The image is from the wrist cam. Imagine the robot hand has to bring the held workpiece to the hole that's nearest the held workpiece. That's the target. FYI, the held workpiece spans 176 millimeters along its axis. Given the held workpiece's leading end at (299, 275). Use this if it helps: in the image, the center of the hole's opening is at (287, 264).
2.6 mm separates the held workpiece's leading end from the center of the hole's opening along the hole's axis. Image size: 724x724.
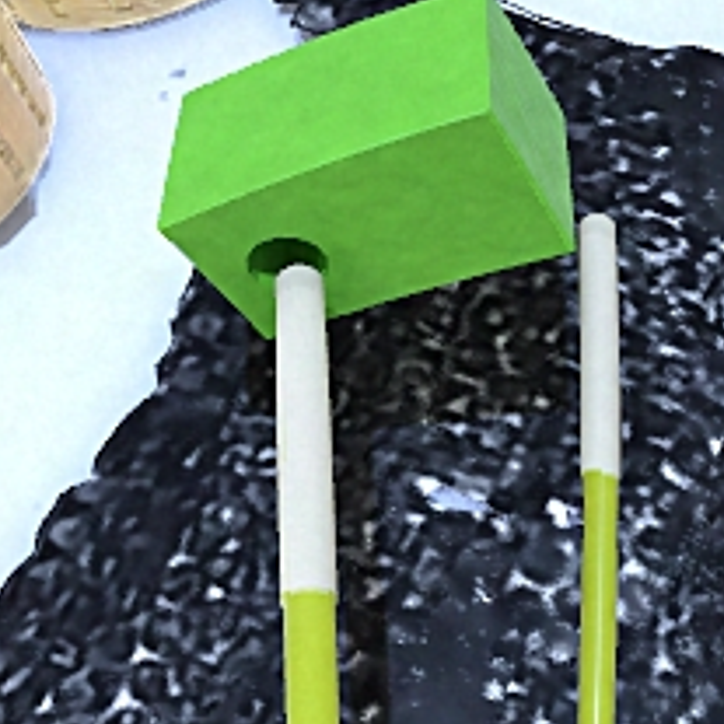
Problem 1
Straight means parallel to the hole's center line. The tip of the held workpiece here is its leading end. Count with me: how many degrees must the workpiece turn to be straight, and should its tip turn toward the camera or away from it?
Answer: 2 degrees, away from the camera.

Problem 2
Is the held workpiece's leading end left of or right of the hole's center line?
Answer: Right

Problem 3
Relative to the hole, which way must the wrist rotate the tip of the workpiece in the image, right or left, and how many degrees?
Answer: Right, 5 degrees

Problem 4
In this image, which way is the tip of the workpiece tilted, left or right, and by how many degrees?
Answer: Left, 5 degrees

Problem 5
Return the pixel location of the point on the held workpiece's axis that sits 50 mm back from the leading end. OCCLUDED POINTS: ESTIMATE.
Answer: (306, 522)

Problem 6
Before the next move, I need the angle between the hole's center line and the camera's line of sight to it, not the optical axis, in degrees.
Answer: 44°

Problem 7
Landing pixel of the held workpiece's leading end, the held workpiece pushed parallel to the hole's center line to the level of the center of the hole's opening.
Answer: (300, 264)
